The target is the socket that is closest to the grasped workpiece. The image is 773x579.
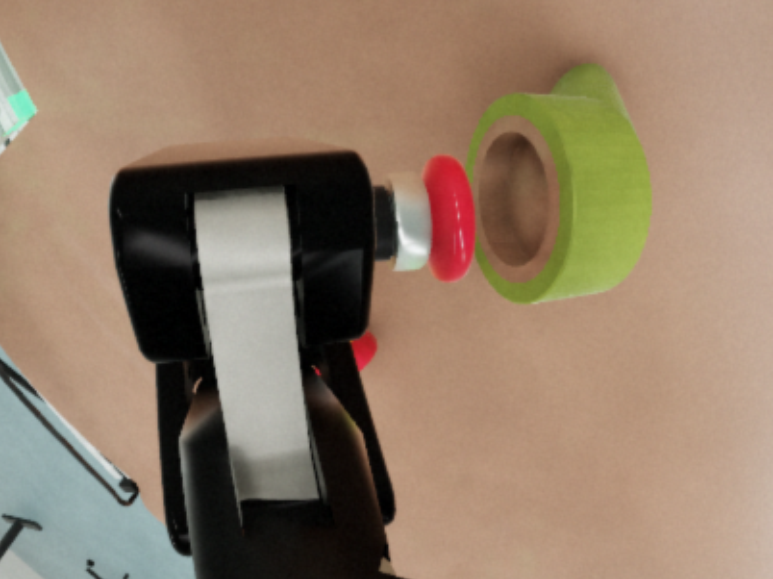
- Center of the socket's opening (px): (510, 199)
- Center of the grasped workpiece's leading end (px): (459, 217)
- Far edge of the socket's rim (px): (478, 201)
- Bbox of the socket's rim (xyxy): [478, 131, 548, 266]
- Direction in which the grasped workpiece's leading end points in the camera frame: [0.97, -0.06, 0.22]
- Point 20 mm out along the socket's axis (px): (454, 202)
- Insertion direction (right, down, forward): [0.94, -0.05, 0.35]
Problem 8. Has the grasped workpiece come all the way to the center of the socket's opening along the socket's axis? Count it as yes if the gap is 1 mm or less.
No
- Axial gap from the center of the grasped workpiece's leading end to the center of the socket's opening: 0.0171 m
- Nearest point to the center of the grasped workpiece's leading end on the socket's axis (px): (463, 201)
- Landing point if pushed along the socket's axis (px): (506, 214)
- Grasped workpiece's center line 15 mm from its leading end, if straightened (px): (415, 220)
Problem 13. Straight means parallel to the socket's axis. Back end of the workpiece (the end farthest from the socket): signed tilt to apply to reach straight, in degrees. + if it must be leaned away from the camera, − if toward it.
-8°
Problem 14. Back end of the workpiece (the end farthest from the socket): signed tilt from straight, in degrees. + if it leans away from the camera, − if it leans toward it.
8°
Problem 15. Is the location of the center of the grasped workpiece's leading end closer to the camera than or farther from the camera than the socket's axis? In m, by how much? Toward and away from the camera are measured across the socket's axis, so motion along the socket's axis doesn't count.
0.0030 m farther
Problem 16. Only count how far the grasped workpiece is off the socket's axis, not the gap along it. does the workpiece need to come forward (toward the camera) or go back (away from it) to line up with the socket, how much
forward, 3.0 mm
